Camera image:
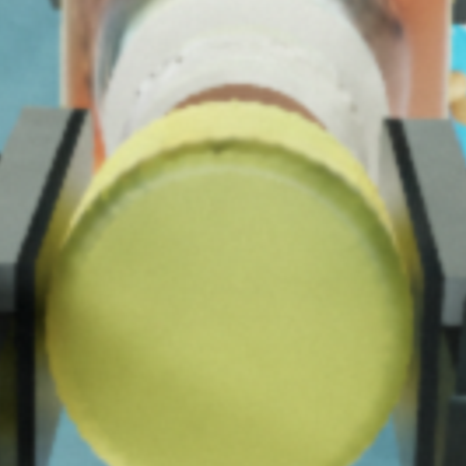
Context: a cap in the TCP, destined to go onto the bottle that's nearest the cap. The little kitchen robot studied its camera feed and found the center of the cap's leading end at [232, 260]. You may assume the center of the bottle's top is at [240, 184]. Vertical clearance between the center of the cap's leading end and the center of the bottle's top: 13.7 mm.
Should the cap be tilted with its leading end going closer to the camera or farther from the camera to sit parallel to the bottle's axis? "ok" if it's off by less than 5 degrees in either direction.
Closer

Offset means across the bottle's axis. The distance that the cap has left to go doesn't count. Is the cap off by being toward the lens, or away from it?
Away from the lens, 2.5 mm.

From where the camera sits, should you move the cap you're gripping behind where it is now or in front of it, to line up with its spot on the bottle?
In front

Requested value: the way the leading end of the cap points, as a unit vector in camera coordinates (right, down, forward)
[0.01, 0.01, 1.00]

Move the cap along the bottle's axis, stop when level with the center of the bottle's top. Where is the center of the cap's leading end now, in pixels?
[238, 208]

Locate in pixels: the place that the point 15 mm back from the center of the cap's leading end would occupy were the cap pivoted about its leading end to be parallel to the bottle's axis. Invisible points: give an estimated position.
[224, 331]
